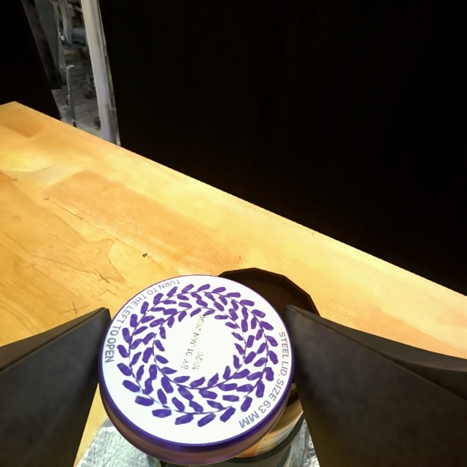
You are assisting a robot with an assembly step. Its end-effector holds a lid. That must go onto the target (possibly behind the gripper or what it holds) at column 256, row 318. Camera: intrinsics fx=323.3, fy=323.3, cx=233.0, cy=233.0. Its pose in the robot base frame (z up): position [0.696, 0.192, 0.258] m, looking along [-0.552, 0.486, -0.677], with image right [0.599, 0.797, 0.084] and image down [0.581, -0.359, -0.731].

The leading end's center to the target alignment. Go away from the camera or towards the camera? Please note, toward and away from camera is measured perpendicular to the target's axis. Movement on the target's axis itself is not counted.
away

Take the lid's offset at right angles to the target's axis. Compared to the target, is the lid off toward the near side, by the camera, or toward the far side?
Toward the near side, 27 mm.

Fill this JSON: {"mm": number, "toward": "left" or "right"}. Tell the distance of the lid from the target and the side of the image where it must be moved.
{"mm": 20, "toward": "right"}

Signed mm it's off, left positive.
20 mm

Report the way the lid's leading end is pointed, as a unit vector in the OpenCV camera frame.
[-0.10, 0.79, 0.60]

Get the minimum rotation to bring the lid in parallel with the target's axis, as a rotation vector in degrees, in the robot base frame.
[4, 4, 0]

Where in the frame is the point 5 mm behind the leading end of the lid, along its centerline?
(199, 348)

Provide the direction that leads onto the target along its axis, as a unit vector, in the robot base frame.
[0.00, 0.00, -1.00]

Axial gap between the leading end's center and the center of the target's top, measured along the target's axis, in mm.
12 mm

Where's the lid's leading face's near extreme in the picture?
(174, 464)

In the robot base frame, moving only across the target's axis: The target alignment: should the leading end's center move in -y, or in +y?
+y

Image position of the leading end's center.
(199, 356)

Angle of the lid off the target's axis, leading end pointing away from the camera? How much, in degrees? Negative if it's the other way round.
-6

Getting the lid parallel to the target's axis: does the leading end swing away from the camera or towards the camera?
away

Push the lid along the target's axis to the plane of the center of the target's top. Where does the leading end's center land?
(198, 370)

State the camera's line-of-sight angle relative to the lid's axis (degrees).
32°
